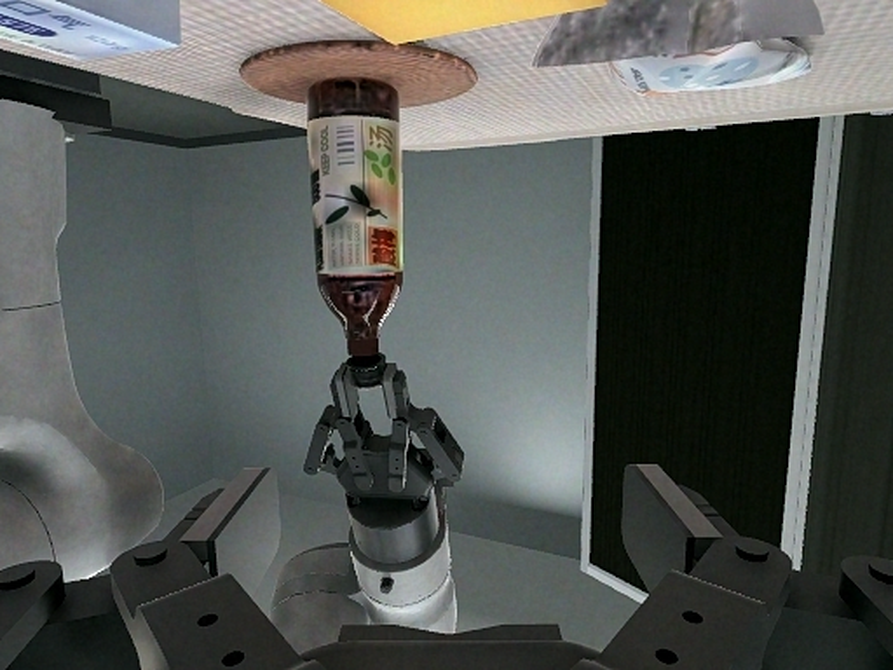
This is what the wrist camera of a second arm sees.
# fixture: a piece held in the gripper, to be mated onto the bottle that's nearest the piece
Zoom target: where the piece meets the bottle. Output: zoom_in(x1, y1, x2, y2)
zoom_in(260, 280, 440, 460)
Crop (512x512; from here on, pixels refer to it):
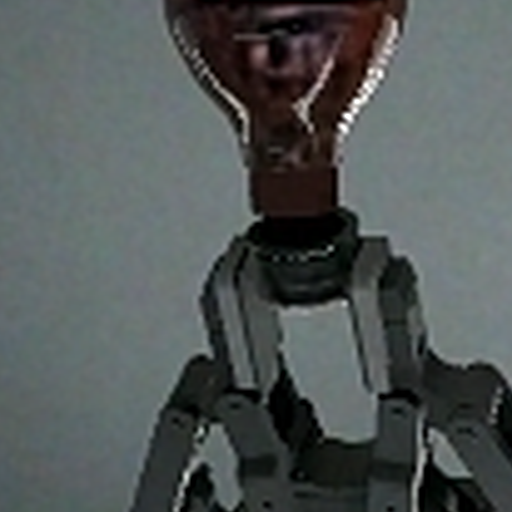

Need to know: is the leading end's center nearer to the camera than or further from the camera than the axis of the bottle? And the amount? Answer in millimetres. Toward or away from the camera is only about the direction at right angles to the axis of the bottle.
Can't tell exactly from this view: somewhere between 7 mm nearer and 21 mm further. A closer look or another angle would help.

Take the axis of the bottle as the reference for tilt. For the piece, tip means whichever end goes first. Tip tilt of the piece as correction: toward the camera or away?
As correction, the tip should be tilted 12° away from the camera.

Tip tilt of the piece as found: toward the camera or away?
As found, the tip is tilted 12° toward the camera.

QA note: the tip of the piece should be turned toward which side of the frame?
Right

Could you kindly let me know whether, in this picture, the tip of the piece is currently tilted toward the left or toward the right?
The tip is tilted toward the left.
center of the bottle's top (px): (294, 209)
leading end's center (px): (302, 228)
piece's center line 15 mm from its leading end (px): (310, 279)
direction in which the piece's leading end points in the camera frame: [-0.07, -0.92, -0.38]
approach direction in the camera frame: [-0.01, -0.99, -0.17]
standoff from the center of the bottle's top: 5 mm
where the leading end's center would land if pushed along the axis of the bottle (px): (302, 210)
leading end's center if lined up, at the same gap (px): (295, 226)
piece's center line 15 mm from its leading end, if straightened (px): (304, 283)
